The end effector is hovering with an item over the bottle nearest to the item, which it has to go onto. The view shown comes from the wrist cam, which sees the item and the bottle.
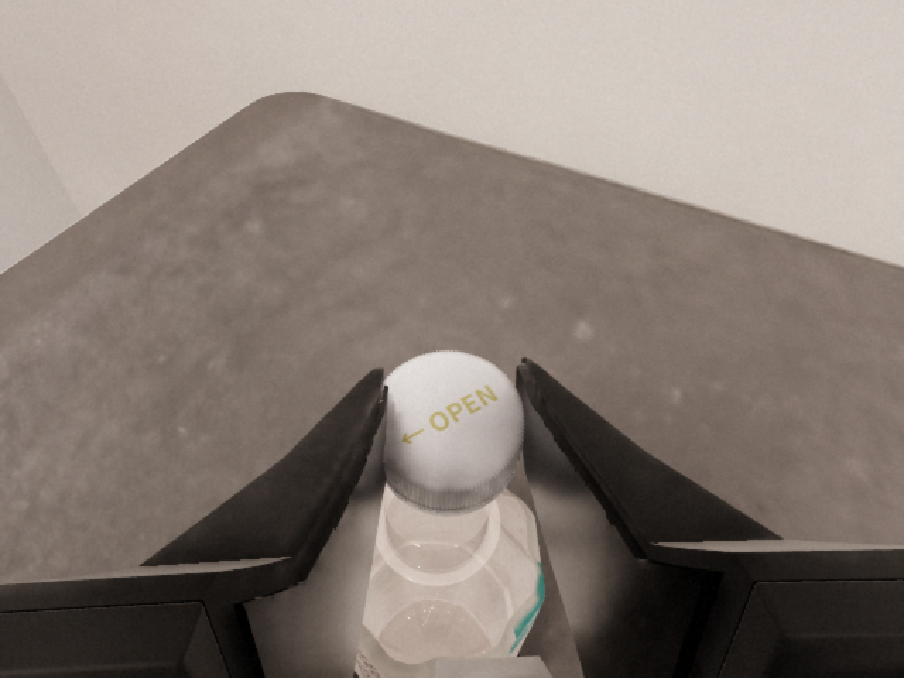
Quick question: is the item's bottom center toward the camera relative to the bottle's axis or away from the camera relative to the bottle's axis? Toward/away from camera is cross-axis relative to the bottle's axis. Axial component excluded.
Away

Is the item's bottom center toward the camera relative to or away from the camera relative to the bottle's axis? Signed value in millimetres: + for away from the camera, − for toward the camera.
+4.3

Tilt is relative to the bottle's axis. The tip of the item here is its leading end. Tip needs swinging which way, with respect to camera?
Toward the camera.

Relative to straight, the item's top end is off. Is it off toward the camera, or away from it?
toward

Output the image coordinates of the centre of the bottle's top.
(437, 495)

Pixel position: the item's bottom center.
(447, 446)

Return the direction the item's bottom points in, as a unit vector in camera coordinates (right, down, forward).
[-0.01, 0.55, 0.84]

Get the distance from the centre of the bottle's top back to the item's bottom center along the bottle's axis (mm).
15.1

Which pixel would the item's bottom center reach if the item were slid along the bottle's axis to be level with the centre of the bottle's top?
(446, 478)

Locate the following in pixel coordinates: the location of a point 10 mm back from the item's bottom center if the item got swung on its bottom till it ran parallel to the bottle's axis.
(448, 421)
